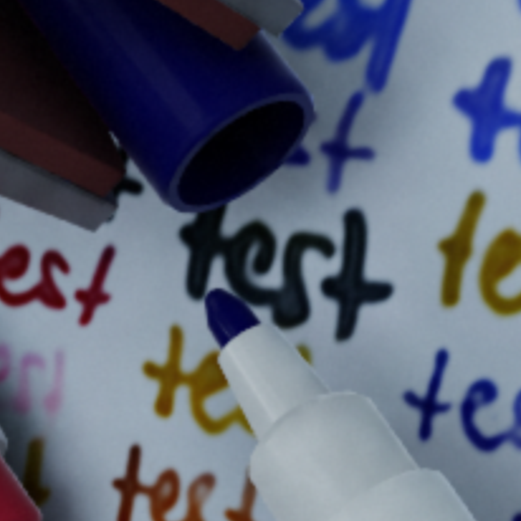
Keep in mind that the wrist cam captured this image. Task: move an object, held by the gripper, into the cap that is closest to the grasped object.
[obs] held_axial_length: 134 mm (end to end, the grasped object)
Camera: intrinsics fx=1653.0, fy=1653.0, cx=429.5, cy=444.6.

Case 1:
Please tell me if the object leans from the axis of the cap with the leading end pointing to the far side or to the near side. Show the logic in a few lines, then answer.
Leading end at [210, 289]
20 mm back along its center line: [324, 460]
If it were straight, that would be at [336, 459]
The difference has a component of 5.4 px to the near side
At about 2.65 px/mm, that's 5.4 / 2.65 = 2.0 mm
Its tail end leans asin(2.0 / 20) = 6° that way, so its leading end points to the far side
Answer: far side

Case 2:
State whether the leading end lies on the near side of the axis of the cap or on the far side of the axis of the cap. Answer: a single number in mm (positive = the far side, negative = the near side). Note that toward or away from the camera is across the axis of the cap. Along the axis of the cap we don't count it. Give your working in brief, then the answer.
Leading end at [210, 289], cap at [241, 154]
Gap along the axis ≈ 6.0 mm
Pushed straight in, it lands at [173, 240]
Its miss has a component of 27.9 px to the far side
Scale that way ≈ 4.41 px/mm
Offset = 27.9 / 4.41 = 6.3 mm
Answer: +6.3

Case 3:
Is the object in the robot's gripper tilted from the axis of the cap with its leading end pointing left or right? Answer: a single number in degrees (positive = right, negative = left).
+2

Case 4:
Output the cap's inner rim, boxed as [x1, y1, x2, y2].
[178, 100, 304, 206]

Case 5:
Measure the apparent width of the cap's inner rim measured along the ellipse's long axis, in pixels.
153 px

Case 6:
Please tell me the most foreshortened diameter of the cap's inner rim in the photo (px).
62 px

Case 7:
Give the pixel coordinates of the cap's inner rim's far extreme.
[257, 180]

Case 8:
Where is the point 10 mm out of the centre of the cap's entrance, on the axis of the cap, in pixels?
[306, 239]

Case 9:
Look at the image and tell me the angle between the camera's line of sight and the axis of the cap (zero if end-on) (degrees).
66°

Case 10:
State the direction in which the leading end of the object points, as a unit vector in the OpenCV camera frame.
[-0.54, -0.78, 0.30]

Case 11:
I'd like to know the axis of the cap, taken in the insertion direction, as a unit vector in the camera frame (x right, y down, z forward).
[-0.59, -0.78, 0.20]

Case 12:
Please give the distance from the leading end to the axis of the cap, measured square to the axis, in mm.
11.5 mm
